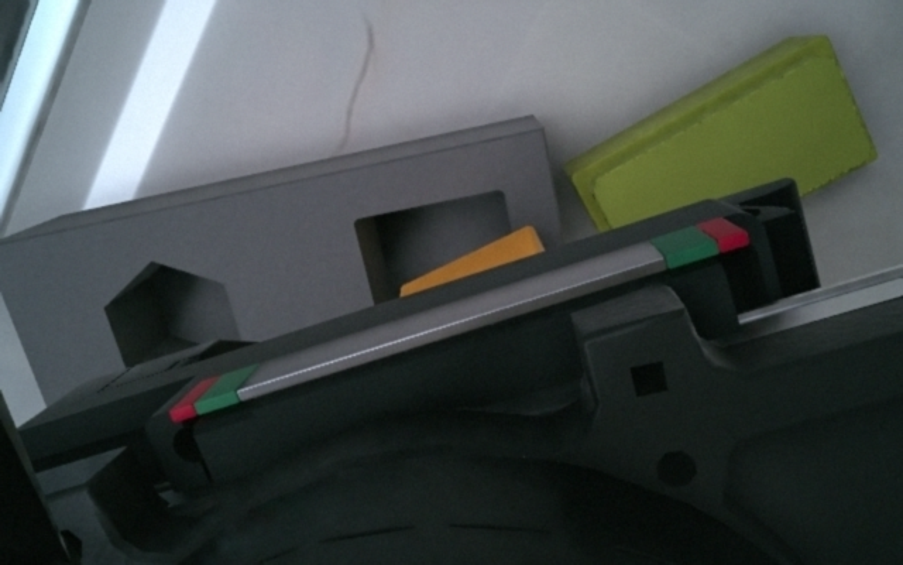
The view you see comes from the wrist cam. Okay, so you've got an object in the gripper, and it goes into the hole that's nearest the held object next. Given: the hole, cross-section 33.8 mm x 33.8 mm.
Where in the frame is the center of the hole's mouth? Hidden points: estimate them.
[443, 277]
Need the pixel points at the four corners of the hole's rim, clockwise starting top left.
[352, 219], [503, 188], [531, 332], [388, 359]
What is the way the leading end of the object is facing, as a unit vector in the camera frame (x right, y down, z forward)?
[0.01, -0.40, 0.92]
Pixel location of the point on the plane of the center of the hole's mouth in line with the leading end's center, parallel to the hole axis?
[496, 308]
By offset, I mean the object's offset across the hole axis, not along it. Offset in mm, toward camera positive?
-7 mm
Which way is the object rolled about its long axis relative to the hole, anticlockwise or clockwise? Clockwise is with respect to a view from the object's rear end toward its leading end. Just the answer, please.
Anticlockwise
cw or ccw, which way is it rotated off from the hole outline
ccw
